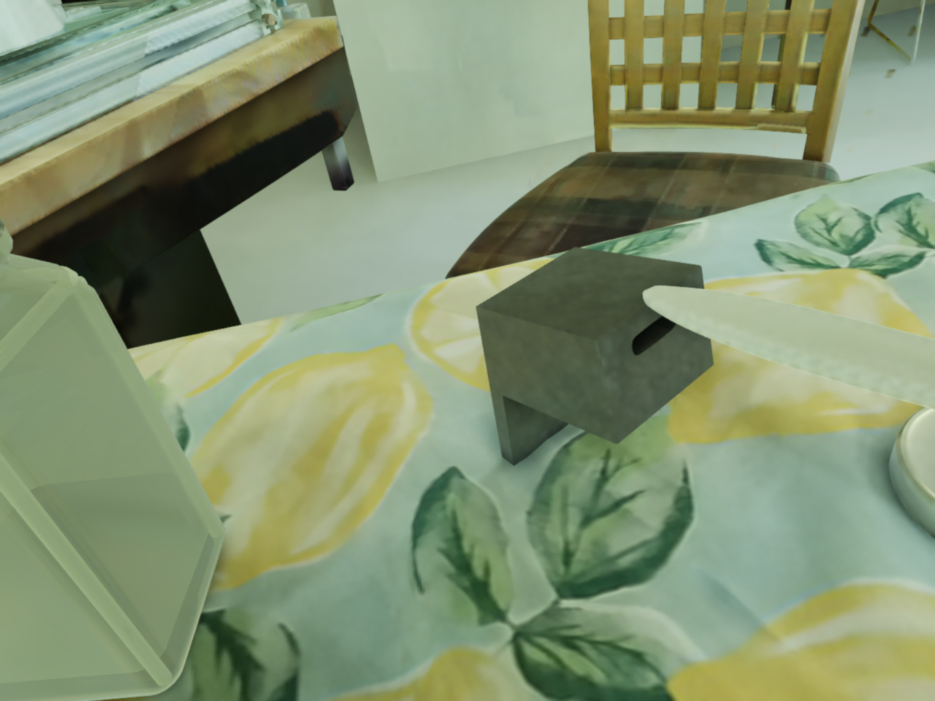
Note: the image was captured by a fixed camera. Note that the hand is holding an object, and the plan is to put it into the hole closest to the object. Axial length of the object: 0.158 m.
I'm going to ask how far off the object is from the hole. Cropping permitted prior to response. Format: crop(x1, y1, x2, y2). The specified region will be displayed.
crop(510, 80, 930, 500)
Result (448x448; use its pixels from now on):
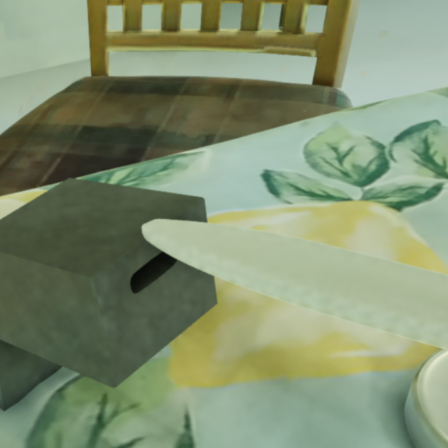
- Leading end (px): (144, 226)
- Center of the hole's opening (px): (154, 269)
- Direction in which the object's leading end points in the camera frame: [-0.53, -0.28, 0.80]
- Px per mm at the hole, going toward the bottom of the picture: 5.6
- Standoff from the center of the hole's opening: 0.0011 m
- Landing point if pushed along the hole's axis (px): (139, 225)
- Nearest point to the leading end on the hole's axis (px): (159, 270)
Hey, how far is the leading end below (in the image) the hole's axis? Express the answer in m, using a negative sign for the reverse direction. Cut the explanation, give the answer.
-0.0067
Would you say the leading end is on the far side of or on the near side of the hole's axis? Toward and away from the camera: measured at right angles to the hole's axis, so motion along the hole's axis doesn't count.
Near side
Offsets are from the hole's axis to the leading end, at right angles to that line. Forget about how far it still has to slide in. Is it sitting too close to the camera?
Yes
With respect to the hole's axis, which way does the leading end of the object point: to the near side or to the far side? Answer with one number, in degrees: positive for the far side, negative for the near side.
+4
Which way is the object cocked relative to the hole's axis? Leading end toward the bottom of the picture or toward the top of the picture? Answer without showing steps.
Up
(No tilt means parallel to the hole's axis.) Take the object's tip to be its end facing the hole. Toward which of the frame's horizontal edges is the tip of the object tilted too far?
Toward the top edge
